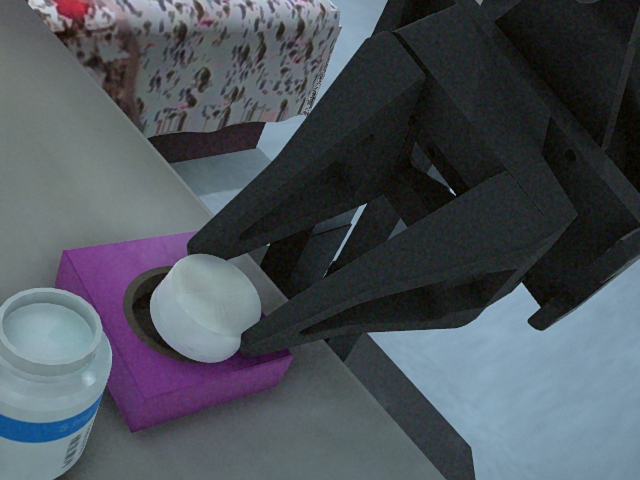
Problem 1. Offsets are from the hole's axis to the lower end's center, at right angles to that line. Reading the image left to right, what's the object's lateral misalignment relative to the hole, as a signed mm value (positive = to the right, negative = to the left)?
+3.1 mm
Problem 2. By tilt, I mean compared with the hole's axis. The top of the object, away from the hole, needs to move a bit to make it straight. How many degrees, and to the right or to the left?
12° to the left
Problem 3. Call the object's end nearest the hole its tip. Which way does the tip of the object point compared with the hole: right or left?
Left
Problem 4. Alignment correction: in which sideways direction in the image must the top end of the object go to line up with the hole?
Left
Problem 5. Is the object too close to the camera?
Yes.
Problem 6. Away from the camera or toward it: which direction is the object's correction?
Away from the camera.
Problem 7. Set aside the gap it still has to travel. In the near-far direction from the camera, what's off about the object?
It's too near the camera.
